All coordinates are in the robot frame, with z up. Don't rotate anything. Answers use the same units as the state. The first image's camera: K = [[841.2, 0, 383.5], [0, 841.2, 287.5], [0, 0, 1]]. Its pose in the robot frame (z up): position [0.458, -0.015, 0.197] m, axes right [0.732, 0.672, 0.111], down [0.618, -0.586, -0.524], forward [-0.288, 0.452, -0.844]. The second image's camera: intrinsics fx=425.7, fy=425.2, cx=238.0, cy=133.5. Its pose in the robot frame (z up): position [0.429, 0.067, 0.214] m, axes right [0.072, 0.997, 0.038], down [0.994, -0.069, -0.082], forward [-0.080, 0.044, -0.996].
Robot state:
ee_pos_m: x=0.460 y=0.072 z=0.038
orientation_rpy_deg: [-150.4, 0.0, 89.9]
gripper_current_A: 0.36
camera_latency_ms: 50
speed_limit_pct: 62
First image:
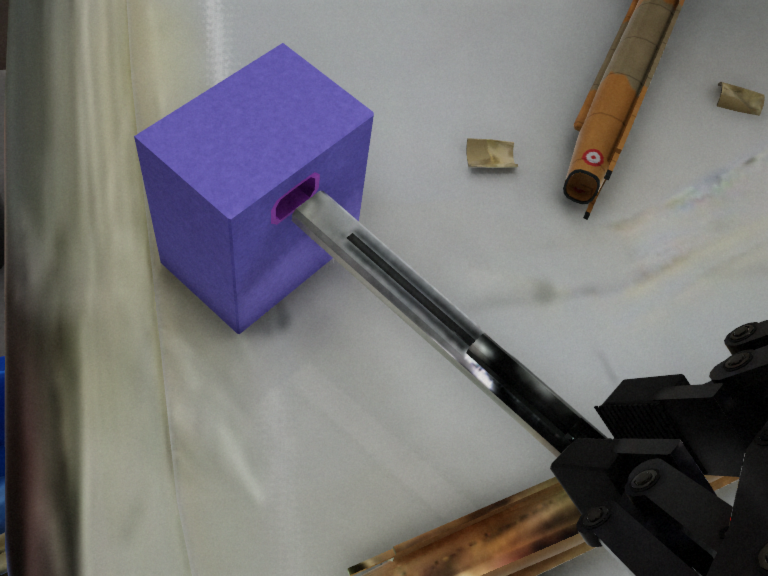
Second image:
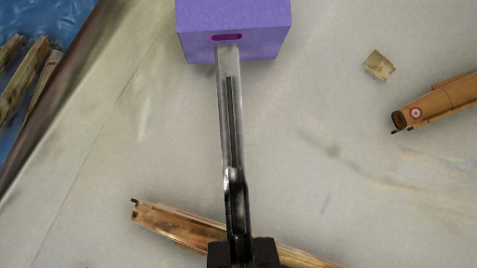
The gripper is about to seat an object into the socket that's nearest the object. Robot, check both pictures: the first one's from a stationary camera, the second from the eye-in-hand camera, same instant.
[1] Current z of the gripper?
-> 0.038
